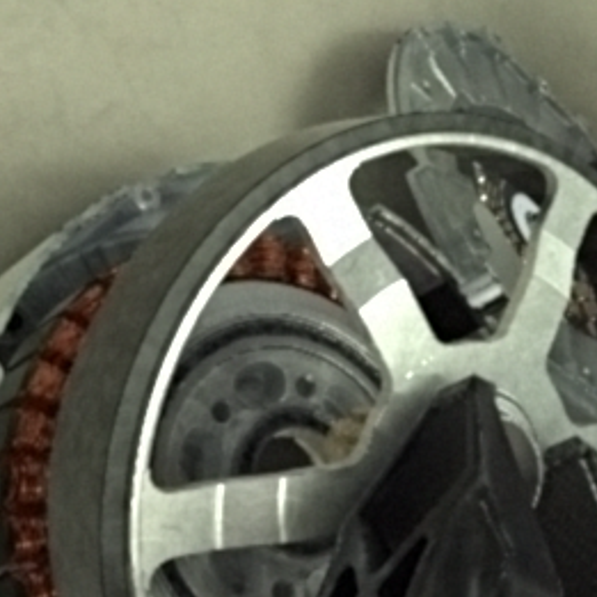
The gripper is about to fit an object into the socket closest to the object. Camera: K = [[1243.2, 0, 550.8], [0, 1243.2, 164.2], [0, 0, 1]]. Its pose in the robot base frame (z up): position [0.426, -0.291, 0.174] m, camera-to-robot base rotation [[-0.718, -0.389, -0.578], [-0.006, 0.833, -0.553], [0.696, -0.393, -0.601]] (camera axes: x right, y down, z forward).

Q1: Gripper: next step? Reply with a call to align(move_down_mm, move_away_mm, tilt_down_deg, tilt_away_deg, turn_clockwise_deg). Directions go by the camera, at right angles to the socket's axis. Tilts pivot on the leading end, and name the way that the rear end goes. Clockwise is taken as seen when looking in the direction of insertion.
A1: align(2.7, -0.3, -19, 12, 0)
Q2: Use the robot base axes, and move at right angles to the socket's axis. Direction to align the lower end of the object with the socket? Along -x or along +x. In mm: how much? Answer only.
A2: 1.3 mm -x
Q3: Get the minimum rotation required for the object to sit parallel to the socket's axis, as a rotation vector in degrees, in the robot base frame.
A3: [22, 1, 0]
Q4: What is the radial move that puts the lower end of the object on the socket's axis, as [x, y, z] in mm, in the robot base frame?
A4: [-1.3, 2.4, 0.0]
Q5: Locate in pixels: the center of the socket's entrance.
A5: (302, 481)
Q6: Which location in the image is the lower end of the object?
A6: (344, 442)
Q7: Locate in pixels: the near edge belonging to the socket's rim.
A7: (259, 500)
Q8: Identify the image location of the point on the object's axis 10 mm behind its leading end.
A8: (385, 452)
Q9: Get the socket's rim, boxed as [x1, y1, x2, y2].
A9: [255, 428, 347, 536]
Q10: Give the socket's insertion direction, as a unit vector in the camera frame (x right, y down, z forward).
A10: [-0.70, 0.39, 0.60]
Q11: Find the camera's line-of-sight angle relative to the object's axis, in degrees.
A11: 33
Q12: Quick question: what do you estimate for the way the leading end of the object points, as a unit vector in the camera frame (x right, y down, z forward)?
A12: [-0.65, 0.04, 0.76]
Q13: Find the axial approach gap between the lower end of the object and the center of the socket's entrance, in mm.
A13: 11.0
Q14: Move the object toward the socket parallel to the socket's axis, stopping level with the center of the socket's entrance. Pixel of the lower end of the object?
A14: (297, 462)
